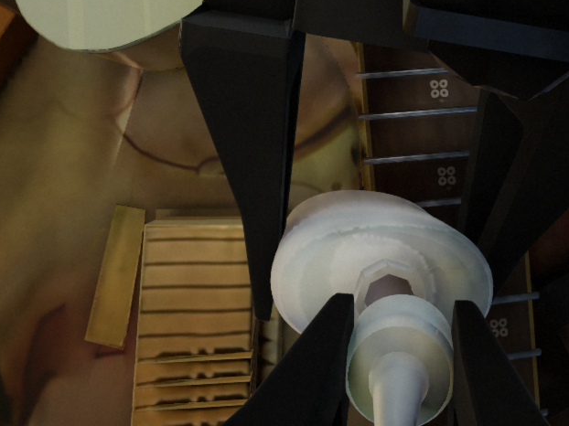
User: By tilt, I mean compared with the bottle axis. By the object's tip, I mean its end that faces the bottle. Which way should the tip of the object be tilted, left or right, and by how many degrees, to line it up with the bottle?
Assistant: Left, 9 degrees
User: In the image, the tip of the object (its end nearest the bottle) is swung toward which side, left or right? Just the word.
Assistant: right
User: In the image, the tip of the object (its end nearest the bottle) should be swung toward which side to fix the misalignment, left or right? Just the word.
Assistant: left
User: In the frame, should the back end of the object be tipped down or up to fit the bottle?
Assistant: up
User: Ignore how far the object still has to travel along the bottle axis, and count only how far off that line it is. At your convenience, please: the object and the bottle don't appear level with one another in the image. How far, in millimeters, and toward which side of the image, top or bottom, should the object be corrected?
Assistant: Toward the top, 4 mm
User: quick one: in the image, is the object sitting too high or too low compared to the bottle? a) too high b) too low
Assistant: b
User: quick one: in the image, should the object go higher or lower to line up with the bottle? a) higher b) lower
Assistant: a
